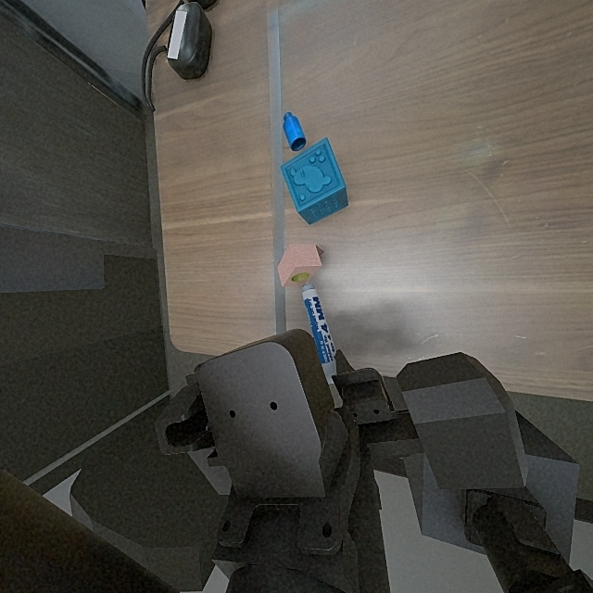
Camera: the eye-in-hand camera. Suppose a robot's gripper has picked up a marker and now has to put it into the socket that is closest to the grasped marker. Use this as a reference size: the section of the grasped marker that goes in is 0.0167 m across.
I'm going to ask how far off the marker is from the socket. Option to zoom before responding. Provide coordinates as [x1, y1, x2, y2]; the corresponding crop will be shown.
[250, 250, 350, 350]
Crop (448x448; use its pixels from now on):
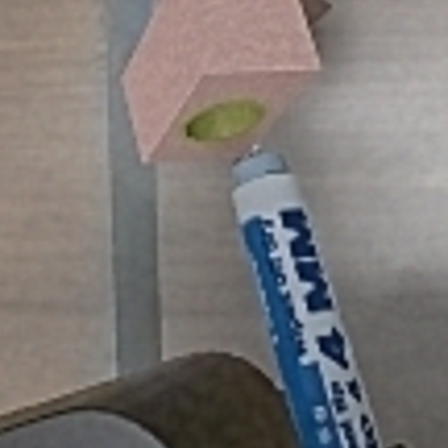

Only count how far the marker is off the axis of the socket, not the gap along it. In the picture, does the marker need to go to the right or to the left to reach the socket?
It needs to go to the left.

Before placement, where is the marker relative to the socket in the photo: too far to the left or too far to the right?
It's too far to the right.

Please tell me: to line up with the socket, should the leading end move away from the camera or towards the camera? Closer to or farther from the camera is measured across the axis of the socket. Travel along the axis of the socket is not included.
towards
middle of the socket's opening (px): [222, 122]
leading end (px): [254, 151]
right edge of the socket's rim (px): [260, 111]
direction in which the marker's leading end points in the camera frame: [-0.25, -0.92, 0.31]
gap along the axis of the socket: 4.3 mm
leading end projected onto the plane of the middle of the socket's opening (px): [250, 135]
